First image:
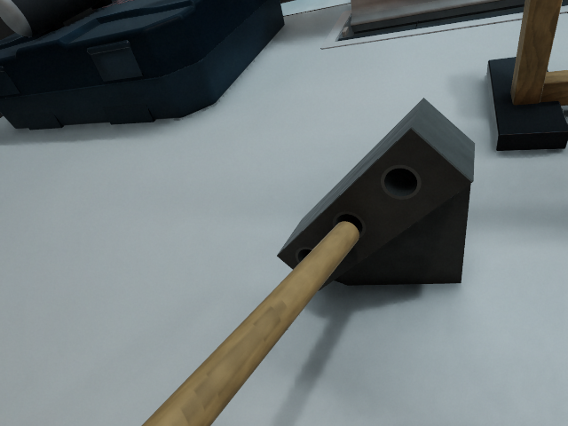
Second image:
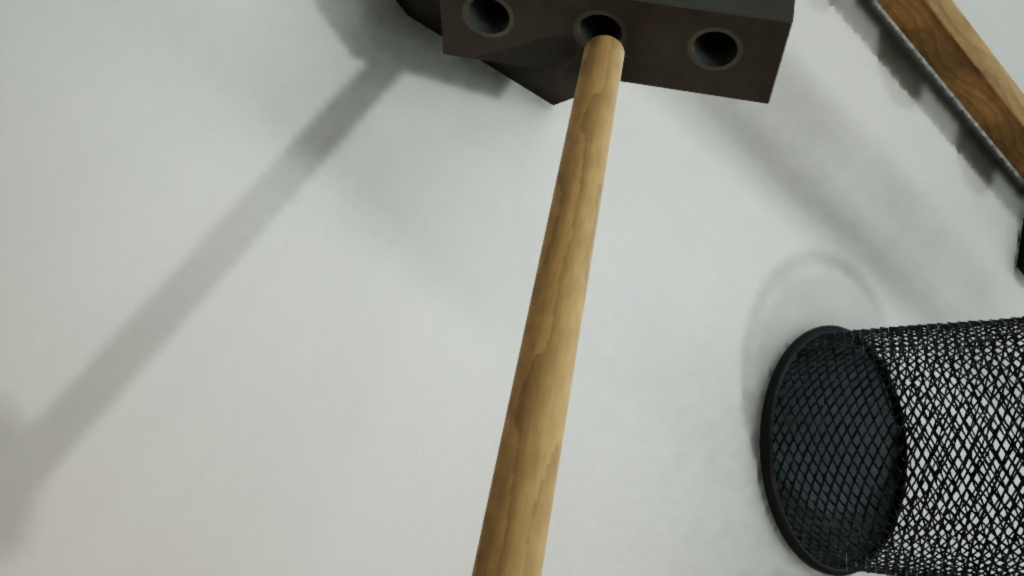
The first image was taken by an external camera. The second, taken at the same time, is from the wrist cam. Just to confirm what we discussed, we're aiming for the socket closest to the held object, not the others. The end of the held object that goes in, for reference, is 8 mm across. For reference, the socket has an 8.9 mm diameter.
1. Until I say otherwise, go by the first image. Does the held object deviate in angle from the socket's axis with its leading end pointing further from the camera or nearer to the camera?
Further

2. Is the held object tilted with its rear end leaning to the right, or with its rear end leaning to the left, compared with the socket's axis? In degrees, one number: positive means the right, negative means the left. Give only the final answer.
-9

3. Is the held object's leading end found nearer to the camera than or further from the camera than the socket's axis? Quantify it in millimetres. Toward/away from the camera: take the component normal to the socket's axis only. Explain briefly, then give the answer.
The first image: leading end at (348, 231), socket at (348, 225)
The second image: leading end at (604, 49), socket at (599, 32)
Let g be the gap along the axis, d the offset away from the first image's camera, and s the offset to the right in the first image
s ≈ 0.6 mm
In the first image it looks 1.7 mm out along the axis: 0.62 g + 0.79 d = 1.7
In the second image it looks 1.8 mm across the axis (right is positive): -0.9 d + 0.44 s = 1.8
Solving: g = 4.9 mm, d = -1.7 mm
Answer: Nearer, 1.7 mm
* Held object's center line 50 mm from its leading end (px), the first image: (256, 335)
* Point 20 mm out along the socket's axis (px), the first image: (329, 265)
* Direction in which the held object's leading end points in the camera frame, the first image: [0.51, -0.38, 0.77]
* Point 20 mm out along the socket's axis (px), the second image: (582, 101)
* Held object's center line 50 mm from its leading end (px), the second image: (574, 209)
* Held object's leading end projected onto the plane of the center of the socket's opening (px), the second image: (608, 34)
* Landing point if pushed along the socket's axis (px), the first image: (352, 223)
